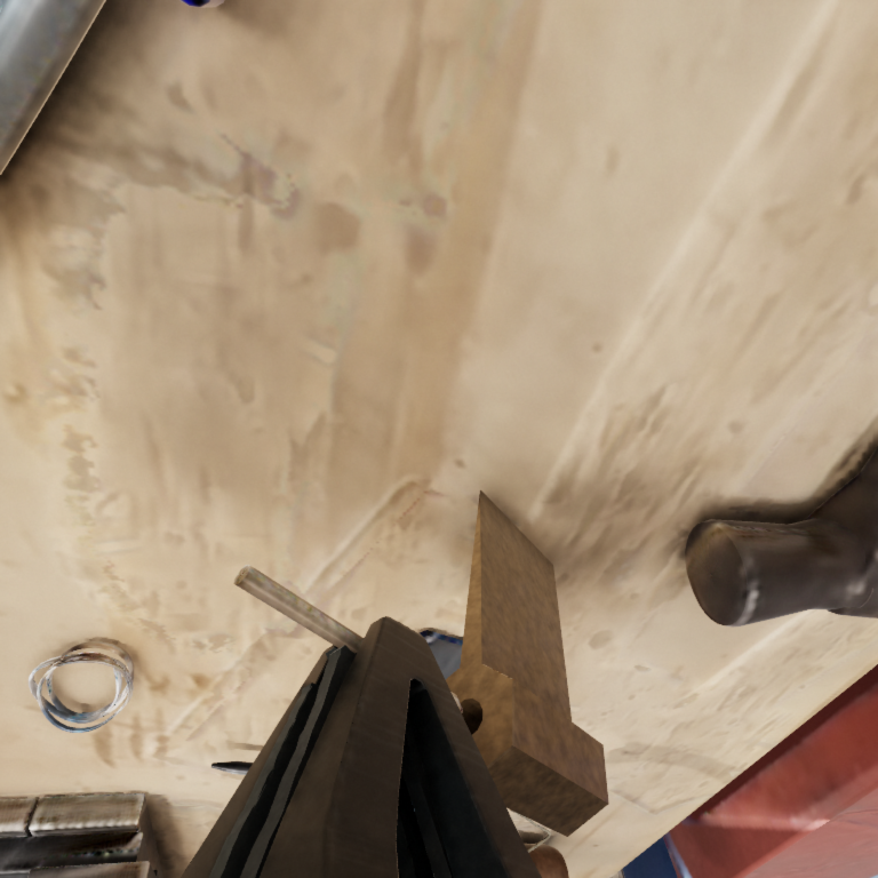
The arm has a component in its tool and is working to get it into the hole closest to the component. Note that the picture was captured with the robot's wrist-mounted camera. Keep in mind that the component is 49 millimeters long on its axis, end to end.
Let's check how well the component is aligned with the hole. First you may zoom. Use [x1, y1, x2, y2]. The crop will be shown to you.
[450, 670, 600, 820]
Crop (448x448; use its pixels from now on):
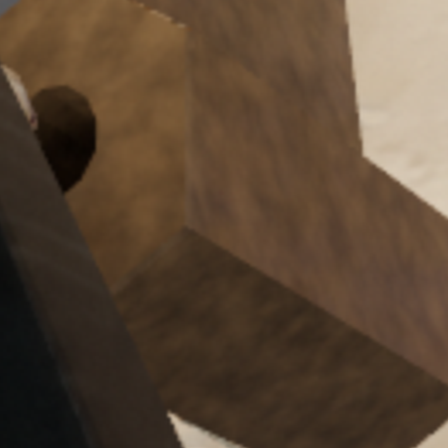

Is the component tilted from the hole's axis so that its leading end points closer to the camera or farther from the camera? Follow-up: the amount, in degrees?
closer, 6 deg

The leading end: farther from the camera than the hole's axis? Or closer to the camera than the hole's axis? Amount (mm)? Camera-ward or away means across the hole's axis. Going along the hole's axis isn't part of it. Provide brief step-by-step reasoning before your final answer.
Leading end at (29, 125), hole at (50, 141)
Gap along the axis ≈ 14.1 mm
Pushed straight in, it lands at (151, 199)
Its miss has a component of 116.5 px closer to the camera
Scale that way ≈ 12.7 px/mm
Offset = 116.5 / 12.7 = 9.2 mm
Answer: closer, 9.2 mm

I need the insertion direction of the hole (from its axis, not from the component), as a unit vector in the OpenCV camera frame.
[0.58, 0.60, 0.55]

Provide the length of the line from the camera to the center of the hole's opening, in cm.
12.9 cm

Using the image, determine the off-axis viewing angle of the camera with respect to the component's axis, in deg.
45 deg
